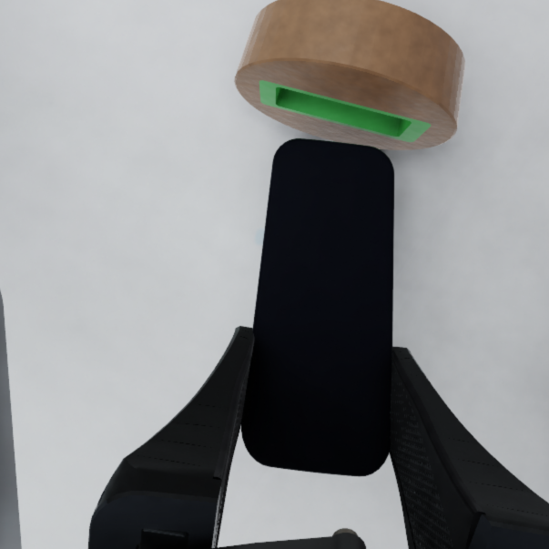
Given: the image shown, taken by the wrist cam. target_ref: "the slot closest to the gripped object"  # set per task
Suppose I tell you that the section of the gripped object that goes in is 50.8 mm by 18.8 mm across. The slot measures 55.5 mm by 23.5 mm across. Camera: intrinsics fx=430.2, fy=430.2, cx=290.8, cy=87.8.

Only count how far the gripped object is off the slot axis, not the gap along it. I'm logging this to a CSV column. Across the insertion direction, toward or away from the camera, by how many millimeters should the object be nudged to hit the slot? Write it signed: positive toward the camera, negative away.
14

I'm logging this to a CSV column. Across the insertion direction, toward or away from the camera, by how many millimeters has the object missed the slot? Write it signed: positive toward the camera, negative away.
-14

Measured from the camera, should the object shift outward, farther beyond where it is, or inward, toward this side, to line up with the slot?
Inward

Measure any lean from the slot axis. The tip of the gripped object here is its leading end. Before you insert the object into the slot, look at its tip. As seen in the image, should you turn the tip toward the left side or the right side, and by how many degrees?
The right side, 9.1 degrees
